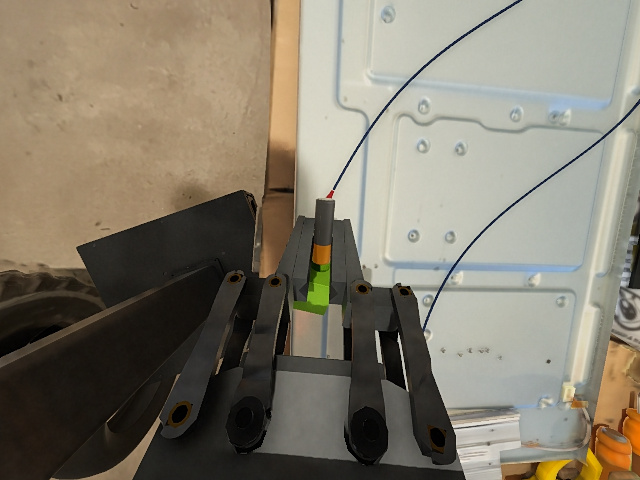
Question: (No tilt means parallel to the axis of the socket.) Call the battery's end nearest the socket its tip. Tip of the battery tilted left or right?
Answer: Right
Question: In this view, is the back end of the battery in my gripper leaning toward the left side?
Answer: Yes
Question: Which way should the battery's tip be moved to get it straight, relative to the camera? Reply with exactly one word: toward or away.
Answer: away
